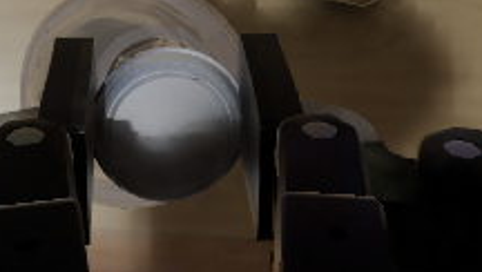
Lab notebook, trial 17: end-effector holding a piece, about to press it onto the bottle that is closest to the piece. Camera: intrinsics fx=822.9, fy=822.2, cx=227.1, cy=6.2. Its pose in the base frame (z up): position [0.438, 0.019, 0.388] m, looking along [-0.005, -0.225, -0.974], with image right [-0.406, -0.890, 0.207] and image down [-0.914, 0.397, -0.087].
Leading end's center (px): (169,121)
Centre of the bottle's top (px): (160,93)
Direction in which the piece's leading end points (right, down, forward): [-0.10, 0.00, 0.99]
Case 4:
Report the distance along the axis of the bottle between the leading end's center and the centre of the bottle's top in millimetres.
Hard to tell from nearly end-on: roughly 22 to 42 mm. A look from the side would settle it.
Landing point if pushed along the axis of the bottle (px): (150,114)
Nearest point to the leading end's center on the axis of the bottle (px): (181,95)
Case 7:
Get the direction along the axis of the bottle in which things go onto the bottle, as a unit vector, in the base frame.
[0.00, 0.00, -1.00]
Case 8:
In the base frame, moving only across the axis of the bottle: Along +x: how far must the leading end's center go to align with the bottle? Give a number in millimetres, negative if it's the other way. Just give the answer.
3
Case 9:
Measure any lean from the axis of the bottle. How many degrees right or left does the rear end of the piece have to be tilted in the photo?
6° right.
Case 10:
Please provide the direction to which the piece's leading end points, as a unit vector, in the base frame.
[0.04, -0.13, -0.99]
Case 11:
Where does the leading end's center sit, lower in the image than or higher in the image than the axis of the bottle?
Lower
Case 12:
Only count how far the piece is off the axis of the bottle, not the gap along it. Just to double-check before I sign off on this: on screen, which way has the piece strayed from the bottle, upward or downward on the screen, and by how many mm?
Downward, 5 mm
